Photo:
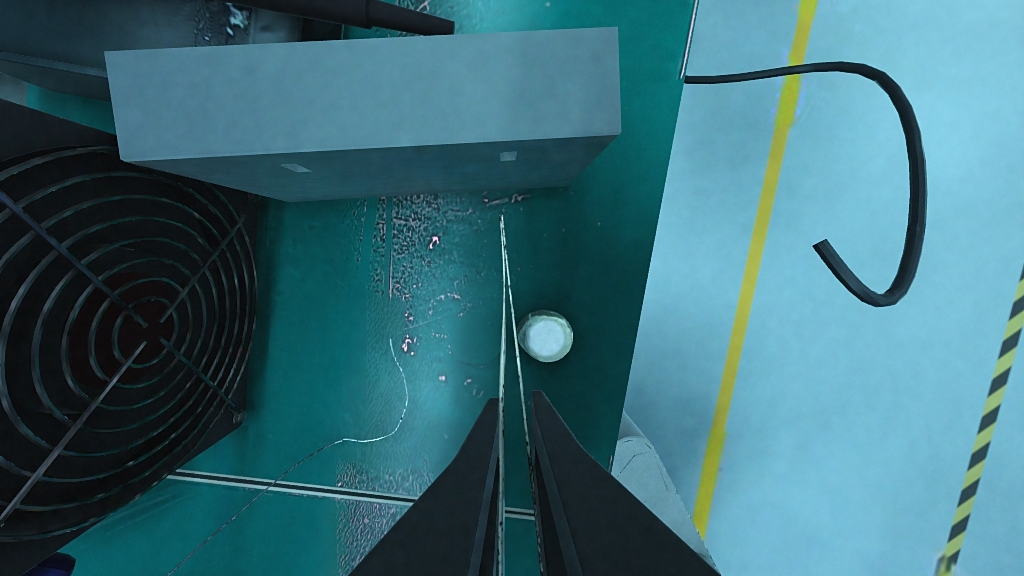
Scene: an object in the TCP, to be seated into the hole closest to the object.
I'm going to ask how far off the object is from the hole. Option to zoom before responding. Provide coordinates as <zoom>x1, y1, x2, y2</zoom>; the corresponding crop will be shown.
<zoom>410, 110, 590, 290</zoom>
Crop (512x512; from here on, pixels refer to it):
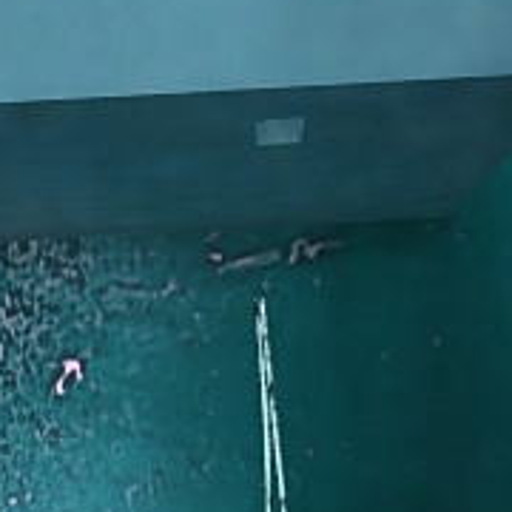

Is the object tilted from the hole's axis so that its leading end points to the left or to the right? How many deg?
right, 0.1 deg

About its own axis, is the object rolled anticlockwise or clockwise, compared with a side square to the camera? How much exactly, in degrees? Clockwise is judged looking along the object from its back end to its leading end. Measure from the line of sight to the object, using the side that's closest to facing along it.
anticlockwise, 1.9 deg

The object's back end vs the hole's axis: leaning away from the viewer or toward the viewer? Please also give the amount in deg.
toward, 15.0 deg

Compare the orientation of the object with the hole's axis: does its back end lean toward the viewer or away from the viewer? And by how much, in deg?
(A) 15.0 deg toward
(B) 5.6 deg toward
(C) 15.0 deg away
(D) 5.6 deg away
A

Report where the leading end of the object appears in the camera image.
[260, 304]

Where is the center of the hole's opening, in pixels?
[279, 132]

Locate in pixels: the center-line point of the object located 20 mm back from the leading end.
[270, 477]

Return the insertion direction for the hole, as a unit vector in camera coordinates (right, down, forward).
[-0.06, -0.99, -0.09]

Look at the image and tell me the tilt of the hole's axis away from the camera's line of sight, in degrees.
75.8 deg

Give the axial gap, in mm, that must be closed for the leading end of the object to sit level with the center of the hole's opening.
19.1 mm

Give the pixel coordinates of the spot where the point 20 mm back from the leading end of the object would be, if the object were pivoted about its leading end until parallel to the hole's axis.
[271, 480]

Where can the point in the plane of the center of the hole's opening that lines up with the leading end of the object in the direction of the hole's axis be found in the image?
[249, 133]
